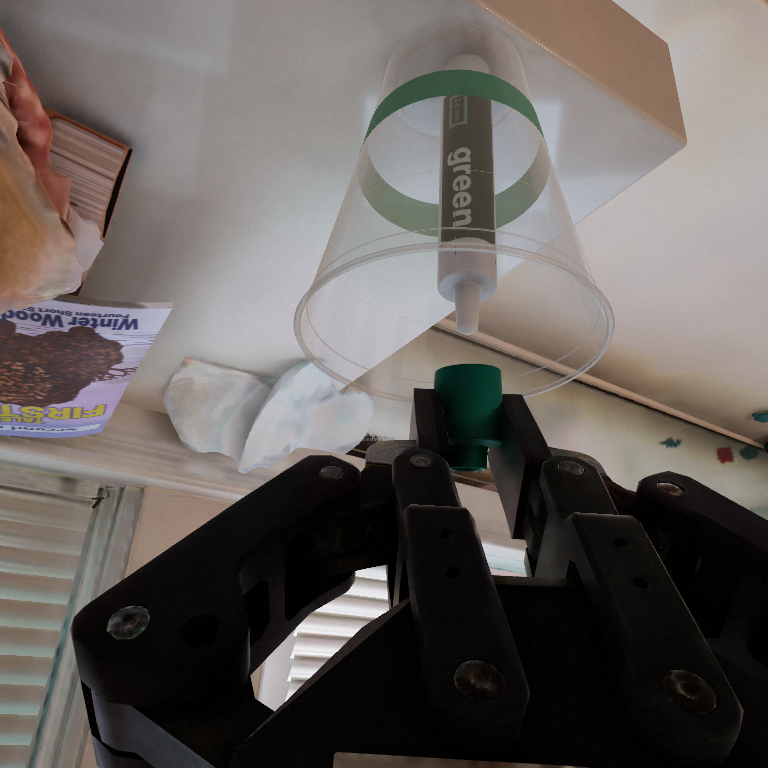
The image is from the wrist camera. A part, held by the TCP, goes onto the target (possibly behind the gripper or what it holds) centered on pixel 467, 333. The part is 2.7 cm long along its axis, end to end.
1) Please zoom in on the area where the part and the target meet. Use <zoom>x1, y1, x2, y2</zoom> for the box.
<zoom>350, 280, 560, 490</zoom>
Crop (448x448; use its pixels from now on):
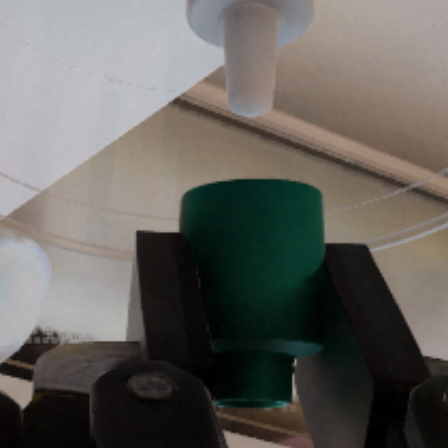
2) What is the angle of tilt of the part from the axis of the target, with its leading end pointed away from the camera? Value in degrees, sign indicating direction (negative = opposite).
-11
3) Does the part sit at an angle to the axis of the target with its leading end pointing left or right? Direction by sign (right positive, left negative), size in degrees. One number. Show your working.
Leading end at (250, 193)
20 mm back along its center line: (249, 346)
If it were straight, that would be at (250, 338)
The difference has a component of 1.7 px left
At about 8.1 px/mm, that's 1.7 / 8.1 = 0.2 mm
Its rear end leans asin(0.2 / 20) = 1° that way, so its leading end points right
=> 1
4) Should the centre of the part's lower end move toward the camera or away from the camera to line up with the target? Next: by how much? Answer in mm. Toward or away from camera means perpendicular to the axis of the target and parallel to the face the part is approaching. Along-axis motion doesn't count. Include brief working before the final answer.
Leading end at (250, 193), target at (250, 114)
Gap along the axis ≈ 13.0 mm
Pushed straight on, it lands at (250, 107)
Its miss has a component of 7.0 px toward the camera
Scale that way ≈ 3.76 px/mm
Offset = 7.0 / 3.76 = 1.9 mm
=> Away, 1.9 mm
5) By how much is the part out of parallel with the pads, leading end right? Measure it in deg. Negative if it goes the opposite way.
0
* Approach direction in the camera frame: [0.06, -0.90, 0.43]
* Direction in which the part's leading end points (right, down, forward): [0.04, -0.97, 0.24]
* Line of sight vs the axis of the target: 60 degrees
